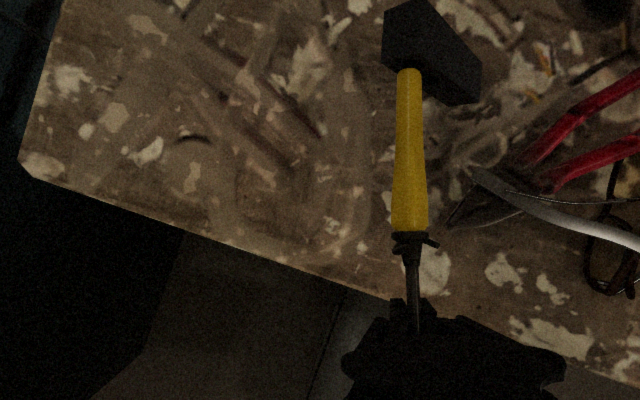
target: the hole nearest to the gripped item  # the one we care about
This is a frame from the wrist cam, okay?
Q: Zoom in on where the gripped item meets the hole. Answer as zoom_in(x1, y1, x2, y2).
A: zoom_in(340, 30, 470, 160)
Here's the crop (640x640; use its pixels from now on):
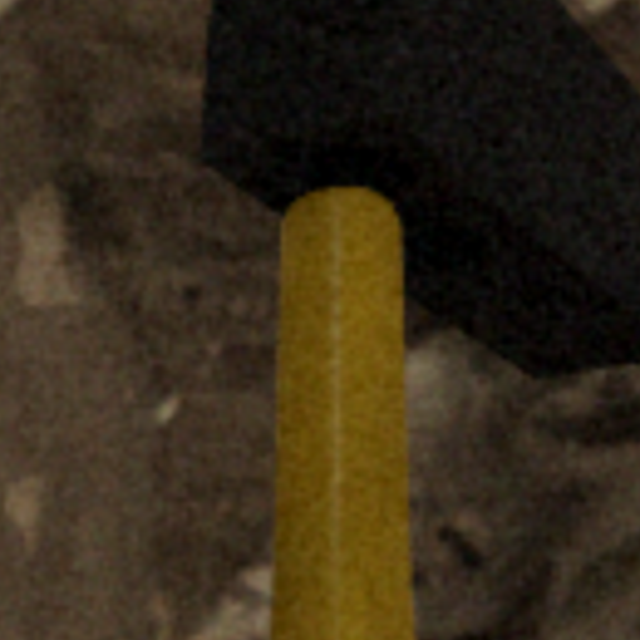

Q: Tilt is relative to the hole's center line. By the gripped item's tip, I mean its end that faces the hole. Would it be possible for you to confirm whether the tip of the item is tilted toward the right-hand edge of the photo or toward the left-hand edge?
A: It is tilted toward the left-hand edge.

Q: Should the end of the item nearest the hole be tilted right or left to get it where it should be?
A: right

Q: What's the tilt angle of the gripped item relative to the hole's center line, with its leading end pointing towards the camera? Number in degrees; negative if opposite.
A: -3

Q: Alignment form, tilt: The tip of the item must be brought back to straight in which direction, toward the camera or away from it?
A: The tip must be brought back 3° toward the camera.

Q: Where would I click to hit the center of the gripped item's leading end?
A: [340, 210]

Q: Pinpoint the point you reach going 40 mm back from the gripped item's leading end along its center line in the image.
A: [343, 533]

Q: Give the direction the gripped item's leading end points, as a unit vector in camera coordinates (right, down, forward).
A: [0.00, -1.00, 0.05]

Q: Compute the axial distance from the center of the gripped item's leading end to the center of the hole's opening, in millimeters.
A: 4 mm

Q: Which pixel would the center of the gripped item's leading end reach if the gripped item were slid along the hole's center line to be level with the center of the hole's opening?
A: [343, 176]

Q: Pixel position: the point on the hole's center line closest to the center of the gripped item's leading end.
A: [340, 209]
